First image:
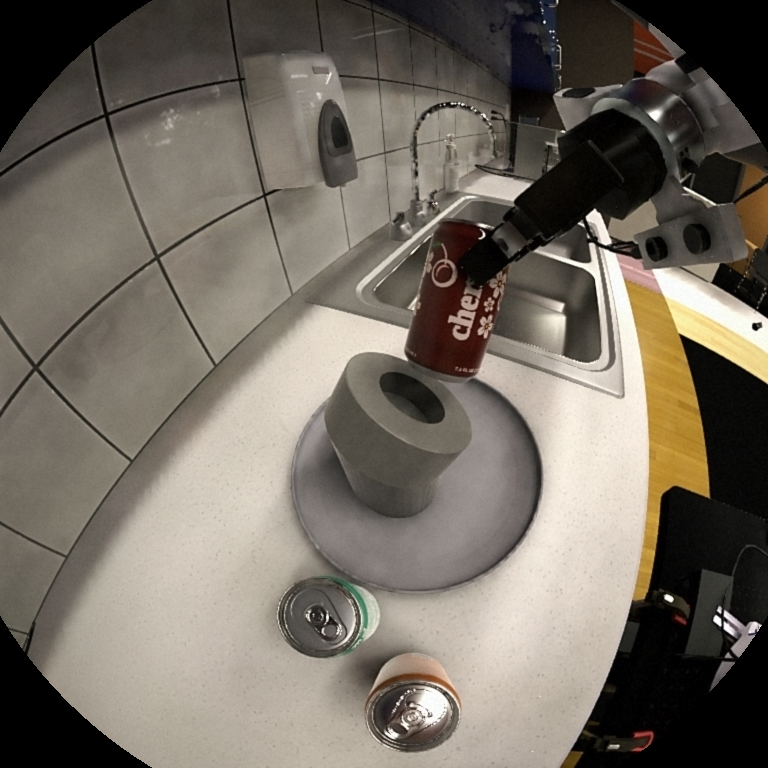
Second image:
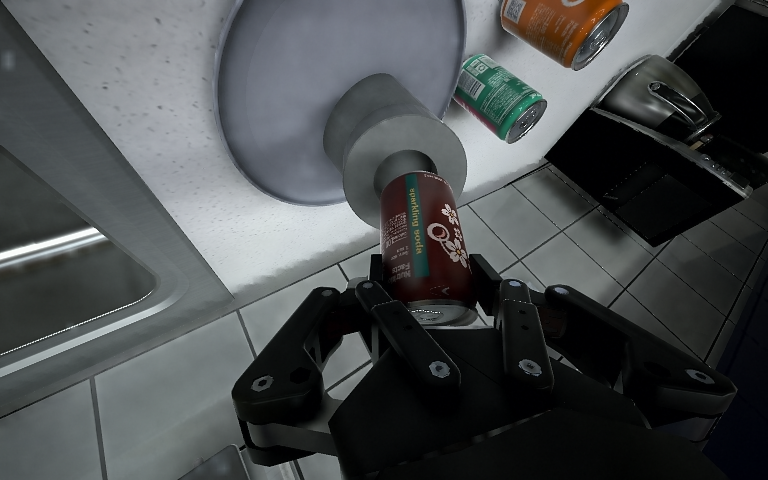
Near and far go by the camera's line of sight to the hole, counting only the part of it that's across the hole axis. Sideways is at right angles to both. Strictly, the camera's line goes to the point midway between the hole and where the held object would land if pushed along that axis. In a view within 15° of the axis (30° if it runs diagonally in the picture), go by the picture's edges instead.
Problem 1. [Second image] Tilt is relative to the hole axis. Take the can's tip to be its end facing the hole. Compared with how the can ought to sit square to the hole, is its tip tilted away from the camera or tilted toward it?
Toward it
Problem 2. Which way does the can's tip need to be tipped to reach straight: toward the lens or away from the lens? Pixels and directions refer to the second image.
Away from the lens, by 13°.
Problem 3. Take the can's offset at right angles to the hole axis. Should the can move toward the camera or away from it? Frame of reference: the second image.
away
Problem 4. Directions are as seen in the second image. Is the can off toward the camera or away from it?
toward
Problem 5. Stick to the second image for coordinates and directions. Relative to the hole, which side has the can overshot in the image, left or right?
Right
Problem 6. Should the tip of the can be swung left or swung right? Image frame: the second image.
It should be swung left.
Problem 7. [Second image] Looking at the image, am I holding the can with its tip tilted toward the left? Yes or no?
No
